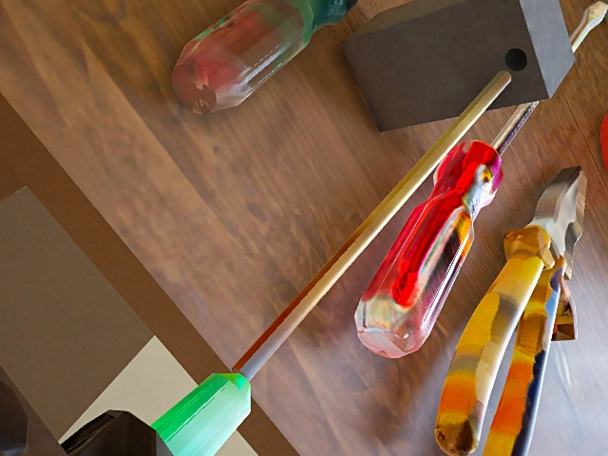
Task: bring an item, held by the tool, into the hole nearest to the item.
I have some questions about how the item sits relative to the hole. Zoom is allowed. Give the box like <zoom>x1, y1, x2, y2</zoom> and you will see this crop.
<zoom>460, 20, 560, 120</zoom>
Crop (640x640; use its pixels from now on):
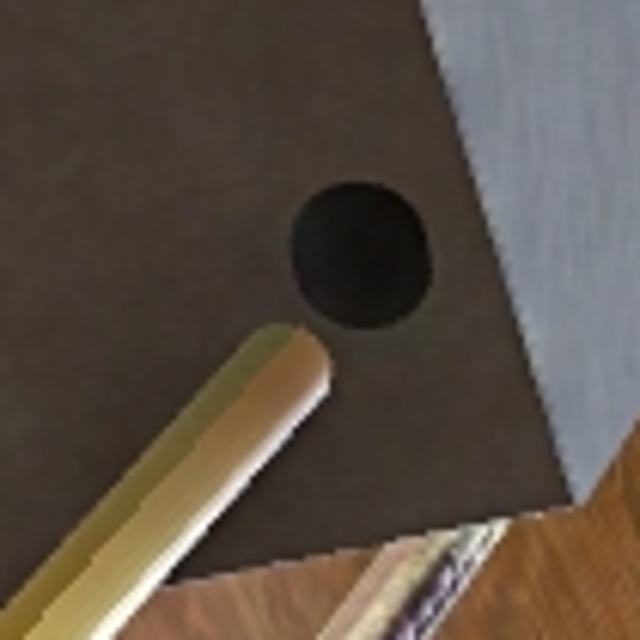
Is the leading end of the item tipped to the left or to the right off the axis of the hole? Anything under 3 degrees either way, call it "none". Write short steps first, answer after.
Leading end at [290, 362]
20 mm back along its center line: [98, 552]
If it were straight, that would be at [144, 547]
The difference has a component of 44.8 px to the left
At about 21.76 px/mm, that's 44.8 / 21.76 = 2.1 mm
Its back end leans asin(2.1 / 20) = 6° that way, so its leading end points to the right
Answer: Right
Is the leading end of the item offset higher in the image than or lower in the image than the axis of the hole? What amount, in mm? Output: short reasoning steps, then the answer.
Leading end at [290, 362], hole at [360, 256]
Gap along the axis ≈ 11.2 mm
Pushed straight in, it lands at [364, 268]
Its miss has a component of 10.3 px toward the bottom of the picture
Scale that way ≈ 18.73 px/mm
Offset = 10.3 / 18.73 = 0.5 mm
Answer: Lower, 0.5 mm
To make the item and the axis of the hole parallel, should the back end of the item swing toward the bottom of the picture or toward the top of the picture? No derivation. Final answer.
Up
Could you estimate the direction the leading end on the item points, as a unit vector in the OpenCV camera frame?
[0.61, -0.57, 0.55]
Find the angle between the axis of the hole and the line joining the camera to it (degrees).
29 degrees
